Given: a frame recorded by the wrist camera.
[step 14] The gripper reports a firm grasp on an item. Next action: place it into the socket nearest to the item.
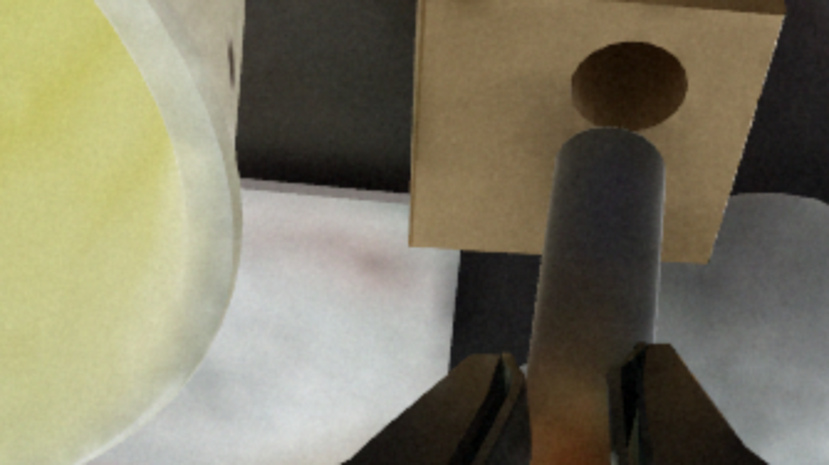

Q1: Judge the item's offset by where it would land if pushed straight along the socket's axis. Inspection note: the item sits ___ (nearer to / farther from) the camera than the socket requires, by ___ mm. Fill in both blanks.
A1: Farther from, 2.7 mm
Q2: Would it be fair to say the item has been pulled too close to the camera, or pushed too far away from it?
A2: pushed
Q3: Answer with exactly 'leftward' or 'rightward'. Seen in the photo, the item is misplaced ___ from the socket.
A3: leftward
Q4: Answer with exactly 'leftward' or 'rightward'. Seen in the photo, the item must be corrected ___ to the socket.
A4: rightward
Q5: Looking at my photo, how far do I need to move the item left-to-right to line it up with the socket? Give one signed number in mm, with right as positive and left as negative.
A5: +3.0 mm
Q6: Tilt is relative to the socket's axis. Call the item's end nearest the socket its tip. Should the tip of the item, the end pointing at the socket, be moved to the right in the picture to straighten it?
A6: No
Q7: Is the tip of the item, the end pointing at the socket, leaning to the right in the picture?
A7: Yes
